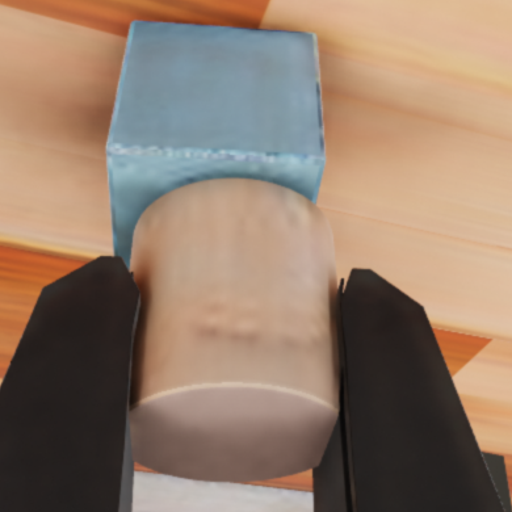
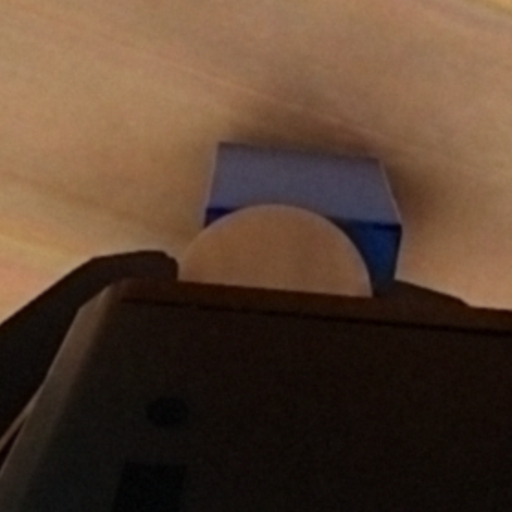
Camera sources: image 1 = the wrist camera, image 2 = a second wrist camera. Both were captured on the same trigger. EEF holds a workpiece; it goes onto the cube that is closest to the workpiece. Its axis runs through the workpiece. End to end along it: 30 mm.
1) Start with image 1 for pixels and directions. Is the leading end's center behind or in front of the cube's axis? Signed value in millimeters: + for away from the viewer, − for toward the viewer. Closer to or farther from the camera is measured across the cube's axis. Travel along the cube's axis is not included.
2.5
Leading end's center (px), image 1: (233, 240)
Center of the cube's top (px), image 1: (211, 226)
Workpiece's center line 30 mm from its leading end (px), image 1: (231, 437)
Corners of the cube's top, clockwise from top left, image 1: (102, 146), (328, 160), (298, 291), (114, 282)
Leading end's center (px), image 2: (271, 297)
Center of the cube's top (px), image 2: (292, 312)
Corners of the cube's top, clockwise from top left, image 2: (203, 205), (405, 224), (375, 411), (181, 397)
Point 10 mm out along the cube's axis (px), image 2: (293, 350)
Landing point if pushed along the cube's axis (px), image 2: (271, 295)
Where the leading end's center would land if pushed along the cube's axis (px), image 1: (233, 238)
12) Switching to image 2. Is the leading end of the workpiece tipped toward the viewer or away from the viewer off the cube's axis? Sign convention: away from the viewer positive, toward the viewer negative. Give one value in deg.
1
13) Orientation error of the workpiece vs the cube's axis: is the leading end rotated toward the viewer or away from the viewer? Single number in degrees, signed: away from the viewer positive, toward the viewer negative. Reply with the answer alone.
1
